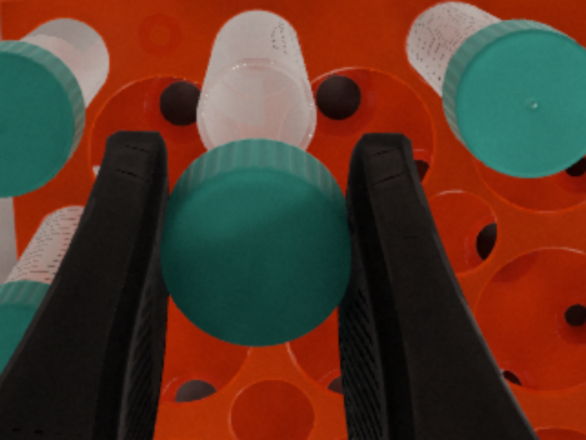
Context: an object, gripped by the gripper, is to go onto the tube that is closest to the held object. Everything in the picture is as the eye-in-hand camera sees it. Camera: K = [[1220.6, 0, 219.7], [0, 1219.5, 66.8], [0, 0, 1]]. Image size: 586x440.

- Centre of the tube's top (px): (256, 116)
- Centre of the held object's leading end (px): (256, 225)
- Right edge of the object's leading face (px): (349, 226)
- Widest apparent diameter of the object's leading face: 185 px
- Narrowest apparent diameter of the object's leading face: 172 px
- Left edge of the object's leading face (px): (164, 224)
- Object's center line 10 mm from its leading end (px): (256, 259)
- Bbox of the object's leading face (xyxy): [164, 136, 349, 310]
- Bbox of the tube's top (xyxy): [196, 57, 316, 175]
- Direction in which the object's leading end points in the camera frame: [0.04, -0.24, 0.97]
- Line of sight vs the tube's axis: 11°
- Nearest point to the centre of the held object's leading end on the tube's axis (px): (256, 165)
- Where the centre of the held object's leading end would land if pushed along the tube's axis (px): (256, 167)
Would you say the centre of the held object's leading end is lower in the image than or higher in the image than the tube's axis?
Lower
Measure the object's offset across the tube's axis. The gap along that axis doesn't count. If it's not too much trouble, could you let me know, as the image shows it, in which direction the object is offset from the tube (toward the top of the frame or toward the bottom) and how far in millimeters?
Toward the bottom of the frame, 7.2 mm
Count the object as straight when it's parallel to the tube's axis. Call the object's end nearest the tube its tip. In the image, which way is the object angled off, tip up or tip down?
Tip up
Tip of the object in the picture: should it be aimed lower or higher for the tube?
lower
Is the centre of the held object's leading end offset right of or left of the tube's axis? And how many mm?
0.1 mm right
